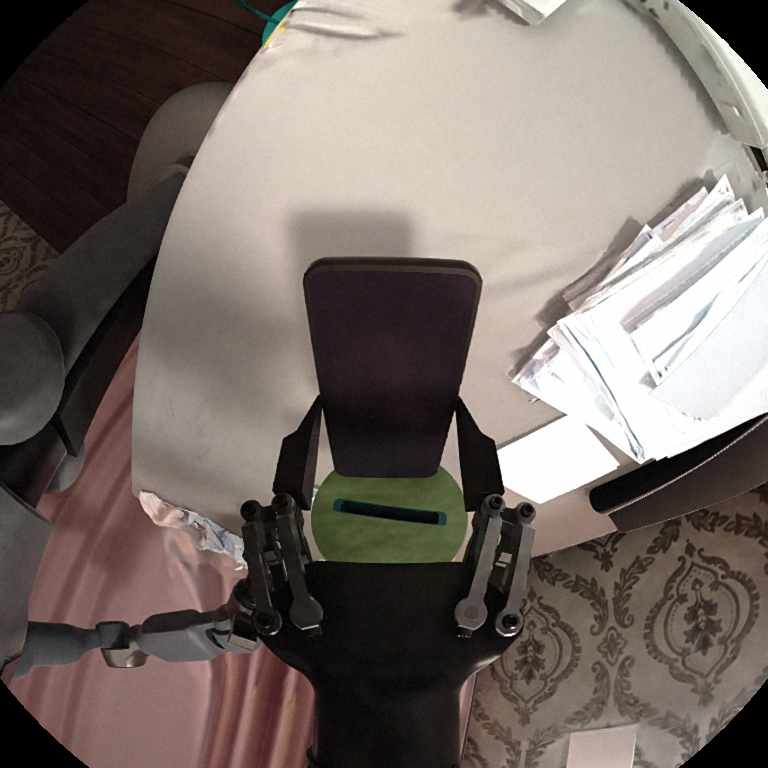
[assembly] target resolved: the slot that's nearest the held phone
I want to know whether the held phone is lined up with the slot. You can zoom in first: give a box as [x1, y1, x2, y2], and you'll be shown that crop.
[220, 200, 620, 600]
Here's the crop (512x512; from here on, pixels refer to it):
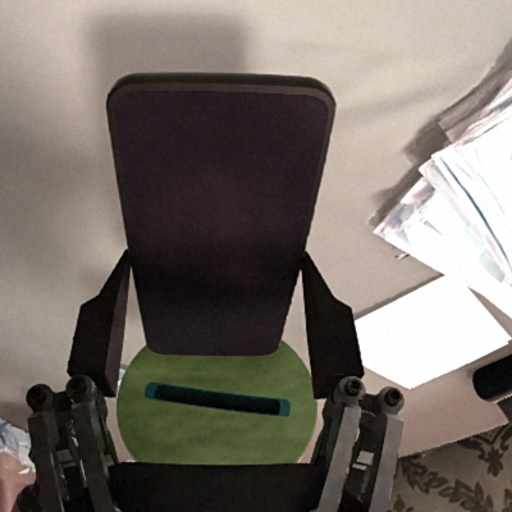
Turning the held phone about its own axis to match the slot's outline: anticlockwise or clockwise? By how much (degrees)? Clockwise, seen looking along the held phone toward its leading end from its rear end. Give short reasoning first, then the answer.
Across its leading end, its midline runs from [155, 349] to [269, 350]
Matched to the slot, that would run from [156, 341] to [269, 357]
So it's rolled about 9° anticlockwise
So: 9° clockwise
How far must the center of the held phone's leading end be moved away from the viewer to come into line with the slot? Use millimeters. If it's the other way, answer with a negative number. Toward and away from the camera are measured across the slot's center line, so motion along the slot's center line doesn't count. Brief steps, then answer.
Leading end at [212, 350], slot at [216, 400]
Gap along the axis ≈ 21.3 mm
Pushed straight in, it lands at [212, 368]
Its miss has a component of 31.5 px away from the viewer
Scale that way ≈ 1.56 px/mm
Offset = 31.5 / 1.56 = 20.2 mm
So: -20.2
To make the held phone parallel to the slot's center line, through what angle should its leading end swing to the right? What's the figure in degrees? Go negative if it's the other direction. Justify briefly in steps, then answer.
Leading end at [212, 350]
50 mm back along its center line: [214, 294]
If it were straight, that would be at [211, 293]
The difference has a component of 3.1 px to the right
At about 2.24 px/mm, that's 3.1 / 2.24 = 1.4 mm
Its rear end leans asin(1.4 / 50) = 2° that way, so its leading end points to the left
So: +2
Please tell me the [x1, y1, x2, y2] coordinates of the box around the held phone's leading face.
[155, 342, 270, 356]
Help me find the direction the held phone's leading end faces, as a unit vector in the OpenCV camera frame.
[-0.01, 0.71, 0.70]
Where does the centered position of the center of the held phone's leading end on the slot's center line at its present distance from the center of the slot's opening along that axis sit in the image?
[216, 383]
